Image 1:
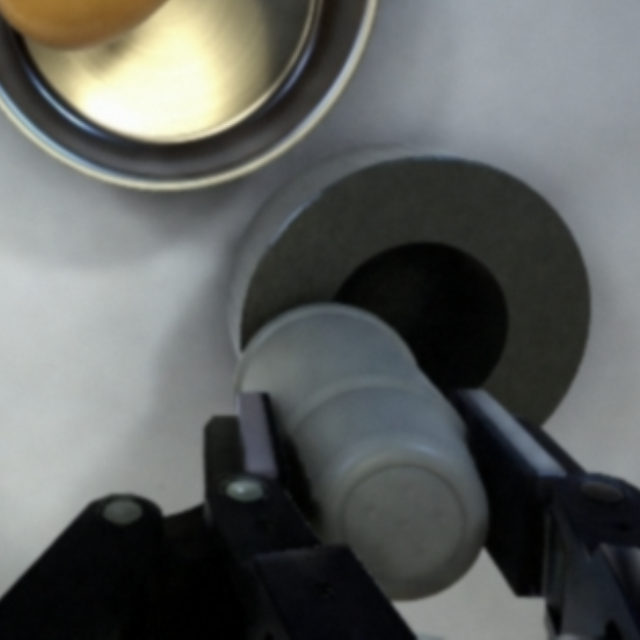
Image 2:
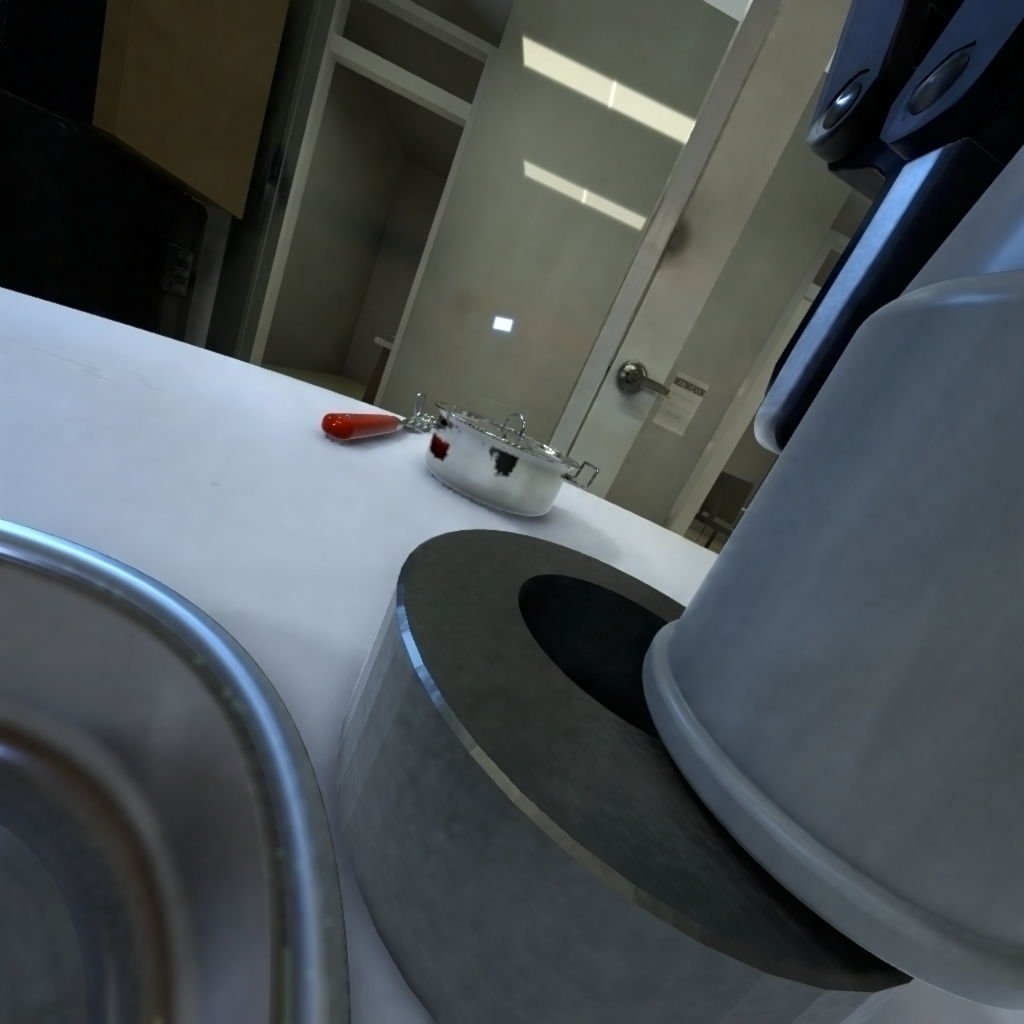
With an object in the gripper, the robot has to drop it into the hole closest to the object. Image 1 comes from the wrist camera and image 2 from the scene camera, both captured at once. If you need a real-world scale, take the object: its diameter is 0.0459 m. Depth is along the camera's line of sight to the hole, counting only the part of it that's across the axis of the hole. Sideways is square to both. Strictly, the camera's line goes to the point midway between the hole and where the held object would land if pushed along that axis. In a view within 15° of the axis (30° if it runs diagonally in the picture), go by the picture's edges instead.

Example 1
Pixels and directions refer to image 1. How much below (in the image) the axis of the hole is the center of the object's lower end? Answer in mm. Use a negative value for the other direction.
14.1

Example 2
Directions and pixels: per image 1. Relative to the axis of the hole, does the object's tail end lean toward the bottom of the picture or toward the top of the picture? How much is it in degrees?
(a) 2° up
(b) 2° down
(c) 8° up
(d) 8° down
c

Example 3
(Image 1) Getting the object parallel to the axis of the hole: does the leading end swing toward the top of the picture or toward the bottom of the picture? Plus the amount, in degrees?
Up, 8°

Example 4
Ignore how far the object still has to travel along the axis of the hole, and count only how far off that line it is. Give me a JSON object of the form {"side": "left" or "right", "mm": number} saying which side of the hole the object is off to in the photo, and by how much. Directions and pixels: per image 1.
{"side": "left", "mm": 23.7}

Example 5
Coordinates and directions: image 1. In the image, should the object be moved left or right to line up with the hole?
Right

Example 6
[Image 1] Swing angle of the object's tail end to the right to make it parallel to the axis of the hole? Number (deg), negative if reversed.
4

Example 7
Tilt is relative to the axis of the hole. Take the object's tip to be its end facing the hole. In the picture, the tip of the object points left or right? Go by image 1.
right
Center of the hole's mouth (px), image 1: (416, 331)
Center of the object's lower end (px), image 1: (324, 392)
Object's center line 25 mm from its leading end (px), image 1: (344, 425)
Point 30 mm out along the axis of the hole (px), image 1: (466, 380)
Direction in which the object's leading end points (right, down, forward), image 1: [0.06, -0.11, 0.99]
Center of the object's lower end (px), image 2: (802, 755)
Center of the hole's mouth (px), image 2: (631, 644)
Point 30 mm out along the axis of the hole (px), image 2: (716, 502)
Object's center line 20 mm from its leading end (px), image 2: (893, 641)
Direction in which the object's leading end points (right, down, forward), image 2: [-0.28, 0.89, 0.35]
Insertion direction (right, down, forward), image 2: [-0.40, 0.88, 0.25]
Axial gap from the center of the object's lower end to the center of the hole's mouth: 4.7 mm
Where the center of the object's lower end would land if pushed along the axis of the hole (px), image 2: (782, 780)
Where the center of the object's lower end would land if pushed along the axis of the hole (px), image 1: (319, 384)
